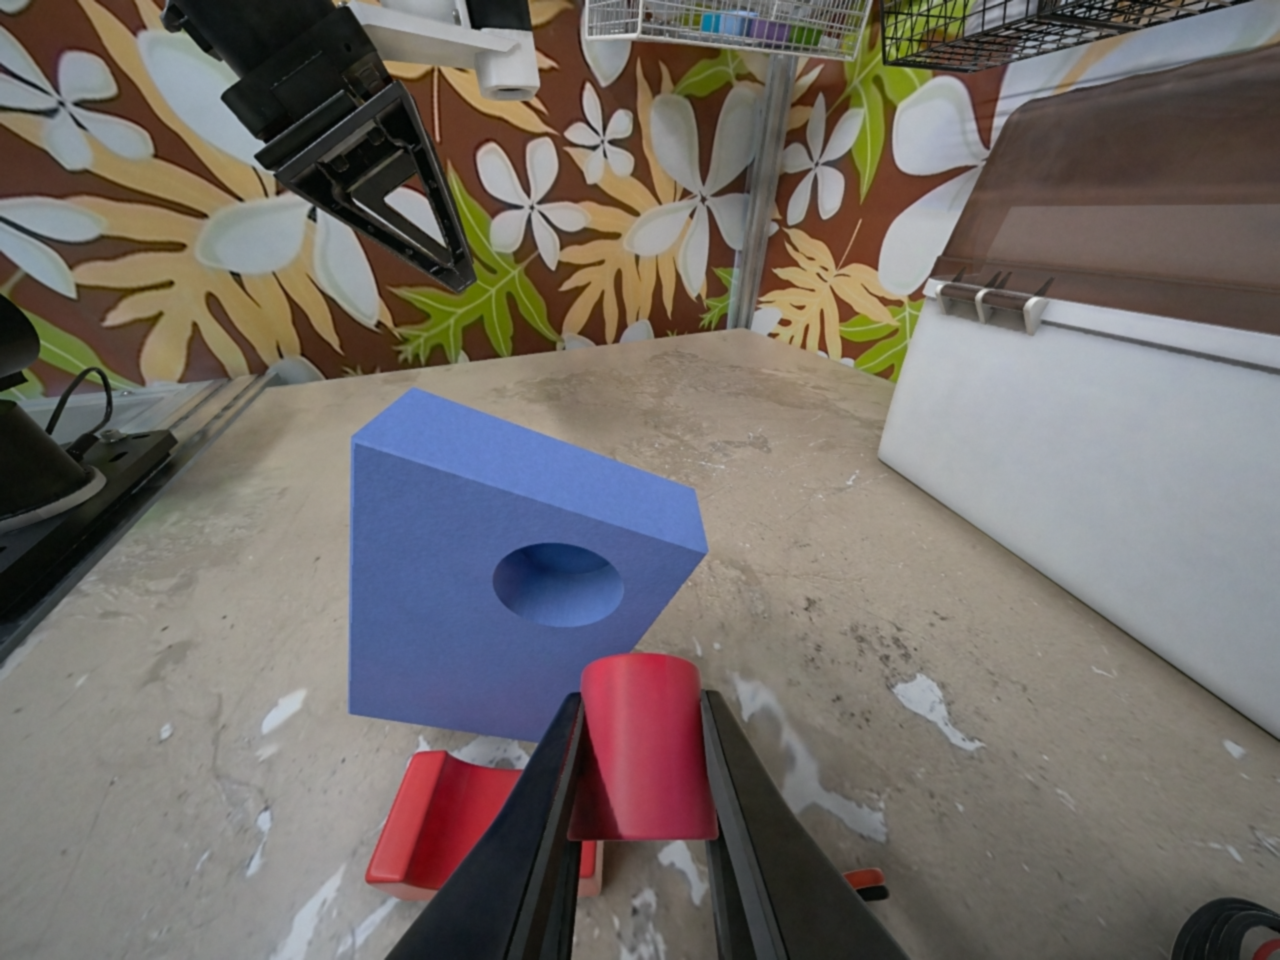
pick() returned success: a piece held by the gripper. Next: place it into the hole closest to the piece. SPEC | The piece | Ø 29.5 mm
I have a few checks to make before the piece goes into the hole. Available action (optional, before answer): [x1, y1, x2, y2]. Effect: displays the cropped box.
[380, 420, 880, 920]
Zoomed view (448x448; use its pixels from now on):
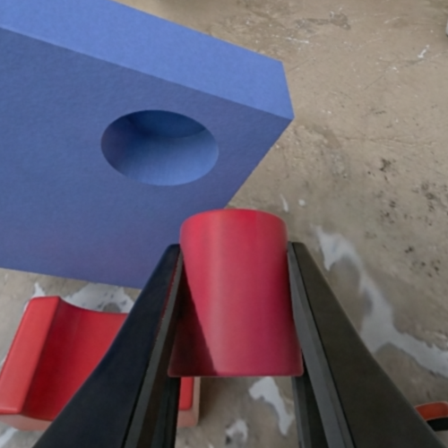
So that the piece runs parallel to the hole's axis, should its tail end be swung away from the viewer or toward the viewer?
toward
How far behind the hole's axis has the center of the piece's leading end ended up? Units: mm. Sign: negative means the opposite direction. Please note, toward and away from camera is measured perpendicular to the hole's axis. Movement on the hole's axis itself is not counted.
16.4
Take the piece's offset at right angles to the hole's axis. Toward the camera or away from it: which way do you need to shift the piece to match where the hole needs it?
Toward
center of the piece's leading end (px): (234, 226)
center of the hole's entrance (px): (160, 151)
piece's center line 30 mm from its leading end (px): (235, 374)
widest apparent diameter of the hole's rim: 118 px
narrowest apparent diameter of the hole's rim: 75 px
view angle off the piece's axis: 73.2 deg
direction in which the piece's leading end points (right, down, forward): [-0.01, -0.72, 0.69]
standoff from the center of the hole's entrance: 11.3 mm
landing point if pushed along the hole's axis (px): (233, 189)
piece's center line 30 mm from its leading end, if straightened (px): (236, 370)
